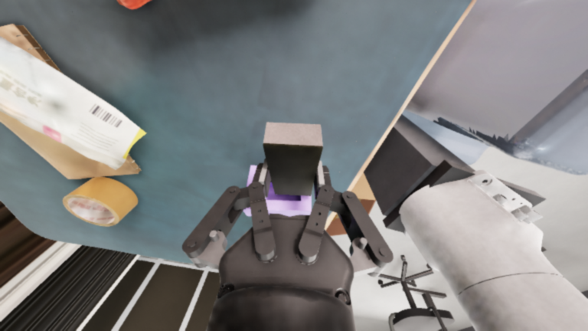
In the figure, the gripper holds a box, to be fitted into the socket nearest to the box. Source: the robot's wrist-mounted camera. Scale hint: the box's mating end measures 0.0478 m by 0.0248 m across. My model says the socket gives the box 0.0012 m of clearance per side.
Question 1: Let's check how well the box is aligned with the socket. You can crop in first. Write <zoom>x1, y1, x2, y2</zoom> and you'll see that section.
<zoom>240, 100, 370, 230</zoom>
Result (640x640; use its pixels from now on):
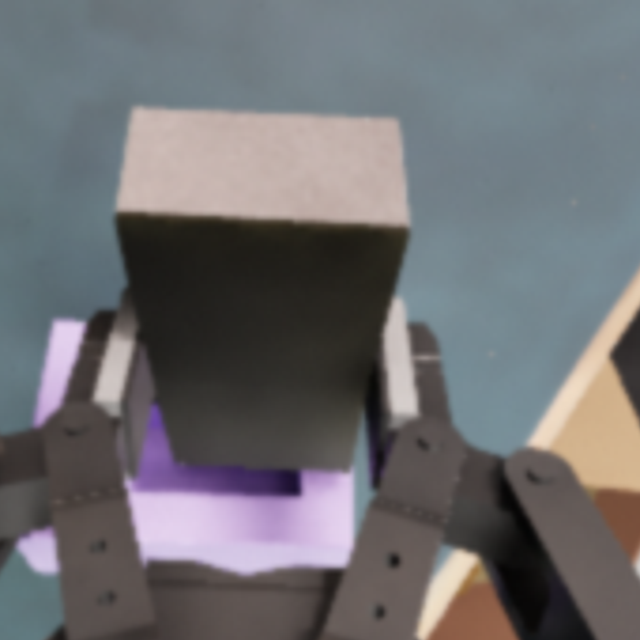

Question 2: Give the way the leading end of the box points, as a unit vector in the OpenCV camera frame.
[0.00, 0.49, 0.87]

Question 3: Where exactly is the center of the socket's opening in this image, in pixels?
[213, 448]

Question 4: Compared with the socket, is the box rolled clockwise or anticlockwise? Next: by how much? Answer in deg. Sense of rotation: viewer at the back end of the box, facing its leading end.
1° clockwise

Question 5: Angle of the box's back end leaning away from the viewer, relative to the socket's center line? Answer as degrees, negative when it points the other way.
-4

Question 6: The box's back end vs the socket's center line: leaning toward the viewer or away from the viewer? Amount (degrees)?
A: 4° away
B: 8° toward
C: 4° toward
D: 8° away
C

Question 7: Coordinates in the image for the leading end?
[264, 425]

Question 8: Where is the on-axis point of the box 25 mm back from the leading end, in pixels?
[265, 386]

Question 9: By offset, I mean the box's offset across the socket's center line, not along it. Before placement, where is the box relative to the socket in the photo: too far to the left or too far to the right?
It's too far to the right.

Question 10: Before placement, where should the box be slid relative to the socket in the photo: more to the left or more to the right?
It should be slid more to the left.

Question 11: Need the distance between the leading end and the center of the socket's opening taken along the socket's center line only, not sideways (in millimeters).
8.2

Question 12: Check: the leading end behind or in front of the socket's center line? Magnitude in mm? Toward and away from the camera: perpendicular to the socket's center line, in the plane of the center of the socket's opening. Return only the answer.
1.6 mm behind

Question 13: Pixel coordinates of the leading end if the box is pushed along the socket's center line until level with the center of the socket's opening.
[265, 438]

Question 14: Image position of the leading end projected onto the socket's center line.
[211, 436]
